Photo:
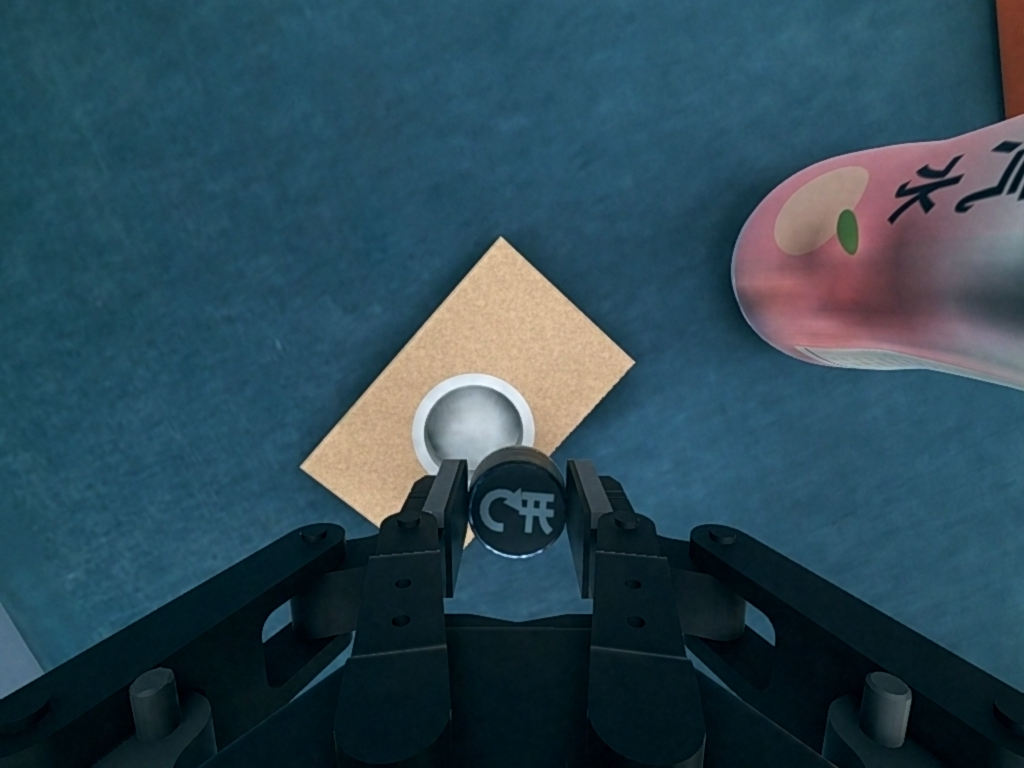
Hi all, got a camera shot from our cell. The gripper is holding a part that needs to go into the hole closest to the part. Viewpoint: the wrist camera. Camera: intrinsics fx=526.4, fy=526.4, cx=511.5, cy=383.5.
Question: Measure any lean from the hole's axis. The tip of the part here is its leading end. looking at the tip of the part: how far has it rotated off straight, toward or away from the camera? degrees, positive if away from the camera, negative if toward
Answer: +6°
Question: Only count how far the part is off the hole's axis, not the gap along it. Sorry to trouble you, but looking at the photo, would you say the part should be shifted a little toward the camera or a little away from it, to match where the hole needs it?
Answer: toward
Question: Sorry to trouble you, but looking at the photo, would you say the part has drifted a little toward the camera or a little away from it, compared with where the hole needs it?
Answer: away
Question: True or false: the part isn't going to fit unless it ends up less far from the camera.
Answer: True
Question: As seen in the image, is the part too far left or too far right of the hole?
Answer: Too far right
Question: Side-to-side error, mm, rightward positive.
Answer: 11 mm
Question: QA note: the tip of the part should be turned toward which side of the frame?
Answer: Left
